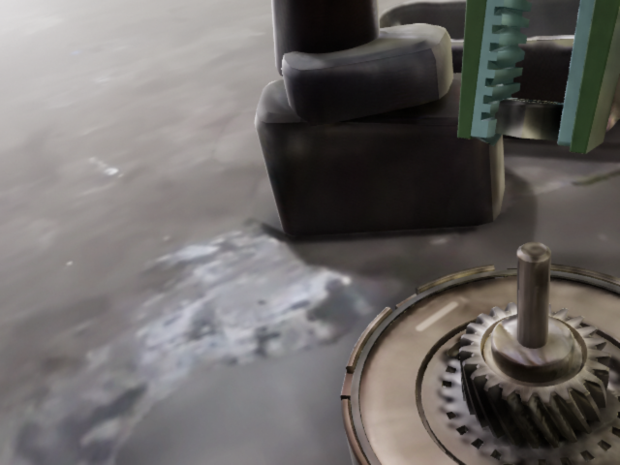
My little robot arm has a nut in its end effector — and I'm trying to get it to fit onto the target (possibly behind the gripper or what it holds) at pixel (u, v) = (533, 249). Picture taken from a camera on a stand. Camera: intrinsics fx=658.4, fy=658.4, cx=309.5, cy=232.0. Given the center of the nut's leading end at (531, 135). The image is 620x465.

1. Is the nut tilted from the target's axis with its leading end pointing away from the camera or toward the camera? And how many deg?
toward, 23°

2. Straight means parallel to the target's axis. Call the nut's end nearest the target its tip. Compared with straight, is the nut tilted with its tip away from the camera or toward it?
It's tilted with its tip toward the camera.

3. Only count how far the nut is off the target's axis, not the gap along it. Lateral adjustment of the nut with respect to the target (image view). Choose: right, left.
Right
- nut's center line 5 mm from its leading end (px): (534, 115)
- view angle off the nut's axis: 85°
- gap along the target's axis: 35.5 mm
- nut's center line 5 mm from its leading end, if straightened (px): (531, 117)
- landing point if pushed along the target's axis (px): (529, 248)
